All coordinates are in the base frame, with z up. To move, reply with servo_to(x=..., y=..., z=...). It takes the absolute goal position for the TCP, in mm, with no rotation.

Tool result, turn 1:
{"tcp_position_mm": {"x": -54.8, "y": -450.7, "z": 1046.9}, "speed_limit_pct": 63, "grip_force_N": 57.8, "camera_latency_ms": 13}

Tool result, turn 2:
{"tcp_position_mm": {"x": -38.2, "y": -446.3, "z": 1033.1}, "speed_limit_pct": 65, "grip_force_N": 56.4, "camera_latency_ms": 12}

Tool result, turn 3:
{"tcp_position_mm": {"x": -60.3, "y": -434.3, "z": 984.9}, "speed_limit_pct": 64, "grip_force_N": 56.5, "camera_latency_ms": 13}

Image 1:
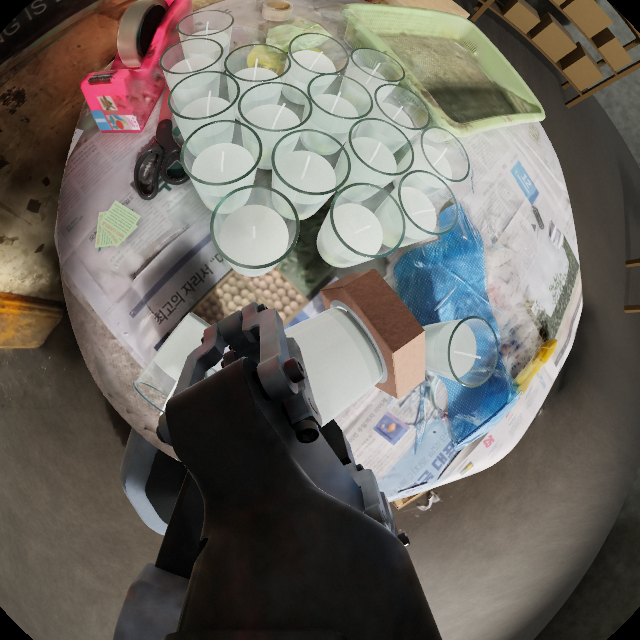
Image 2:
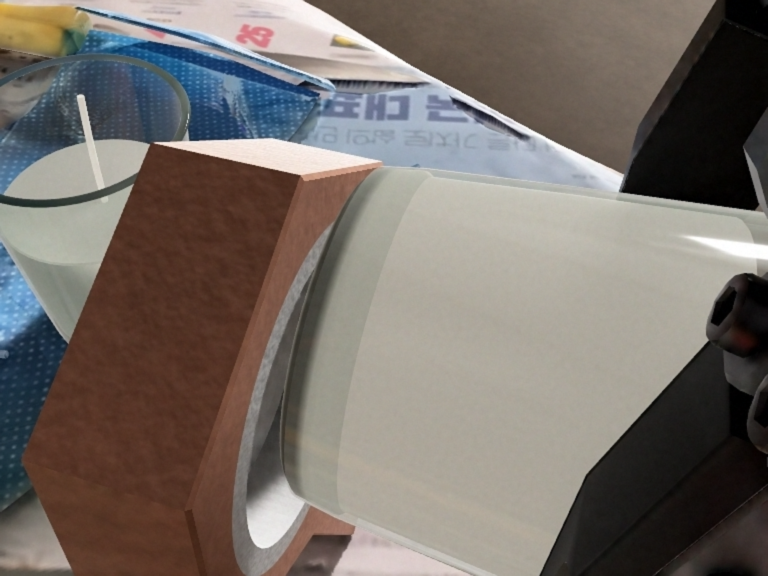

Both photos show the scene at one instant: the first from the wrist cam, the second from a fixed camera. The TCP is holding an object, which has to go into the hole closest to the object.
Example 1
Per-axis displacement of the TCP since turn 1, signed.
{"x": -5.5, "y": 16.4, "z": -62.0}
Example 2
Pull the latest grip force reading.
56.5 N
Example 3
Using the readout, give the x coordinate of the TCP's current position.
-60.3
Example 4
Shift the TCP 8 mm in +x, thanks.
servo_to(x=-52.3, y=-434.3, z=984.9)
